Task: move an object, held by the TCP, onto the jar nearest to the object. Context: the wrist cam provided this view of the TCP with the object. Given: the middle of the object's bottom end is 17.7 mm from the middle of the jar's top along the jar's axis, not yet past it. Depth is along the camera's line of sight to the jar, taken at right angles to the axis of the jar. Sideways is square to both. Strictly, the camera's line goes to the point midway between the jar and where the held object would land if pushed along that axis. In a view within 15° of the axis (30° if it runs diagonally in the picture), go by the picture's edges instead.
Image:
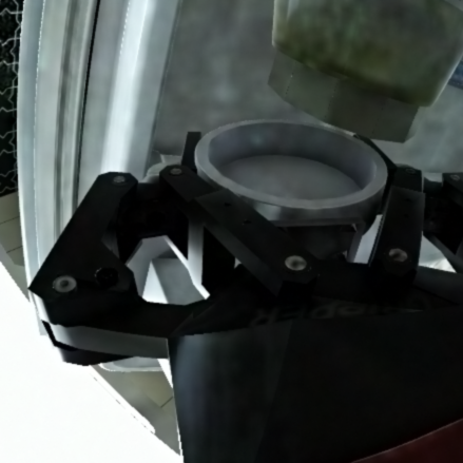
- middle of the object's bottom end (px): (292,152)
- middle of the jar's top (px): (341,104)
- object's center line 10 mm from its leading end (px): (289,175)
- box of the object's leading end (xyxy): [194, 119, 387, 207]
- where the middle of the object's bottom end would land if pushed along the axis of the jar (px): (308,110)
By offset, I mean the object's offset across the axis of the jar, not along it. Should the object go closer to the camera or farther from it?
Farther
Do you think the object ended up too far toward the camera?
Yes
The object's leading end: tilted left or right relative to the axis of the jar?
left
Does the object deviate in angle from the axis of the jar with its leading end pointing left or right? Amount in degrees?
12.5° left
